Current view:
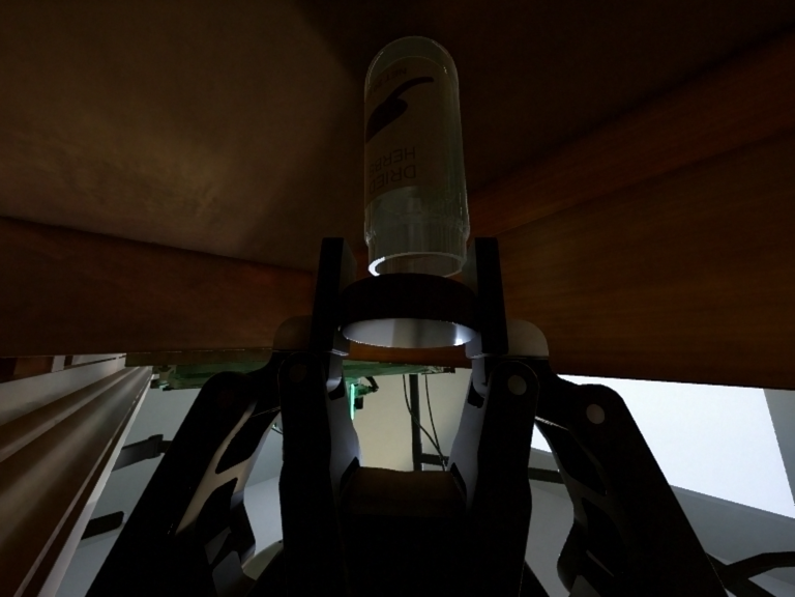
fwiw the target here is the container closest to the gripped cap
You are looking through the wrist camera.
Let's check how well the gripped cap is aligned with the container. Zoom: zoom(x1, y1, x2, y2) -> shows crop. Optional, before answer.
zoom(270, 110, 520, 360)
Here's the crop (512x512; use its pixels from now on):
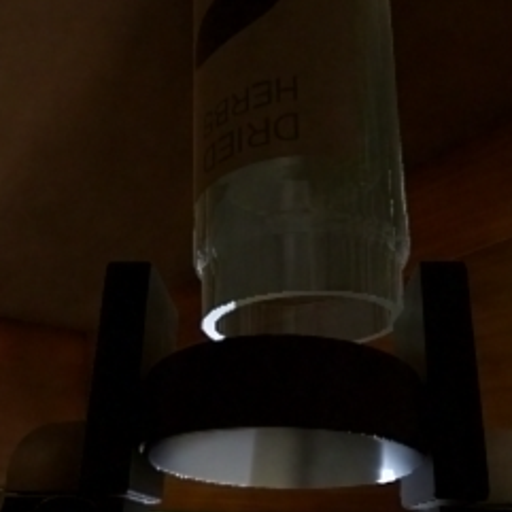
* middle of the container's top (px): [302, 327]
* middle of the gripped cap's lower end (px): [282, 393]
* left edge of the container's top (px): [204, 331]
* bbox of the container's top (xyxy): [202, 291, 405, 351]
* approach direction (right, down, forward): [-0.03, -0.98, 0.17]
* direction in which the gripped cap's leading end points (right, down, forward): [0.03, -0.93, 0.36]
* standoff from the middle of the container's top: 14.8 mm
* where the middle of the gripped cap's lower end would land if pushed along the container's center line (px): [279, 307]

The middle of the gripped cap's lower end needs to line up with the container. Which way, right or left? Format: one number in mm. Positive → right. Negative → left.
4.1

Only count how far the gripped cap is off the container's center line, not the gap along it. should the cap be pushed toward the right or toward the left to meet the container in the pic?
toward the right

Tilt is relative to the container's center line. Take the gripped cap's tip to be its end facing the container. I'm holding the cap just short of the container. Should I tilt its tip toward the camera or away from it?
Toward the camera.

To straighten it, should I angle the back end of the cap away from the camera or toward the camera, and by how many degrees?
Away from the camera, 11 degrees

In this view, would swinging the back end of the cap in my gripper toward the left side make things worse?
Yes

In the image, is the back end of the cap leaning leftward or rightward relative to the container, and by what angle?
Leftward, 3°

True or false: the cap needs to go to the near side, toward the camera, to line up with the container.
False

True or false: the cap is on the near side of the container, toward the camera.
True
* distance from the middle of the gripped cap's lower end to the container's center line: 13.0 mm
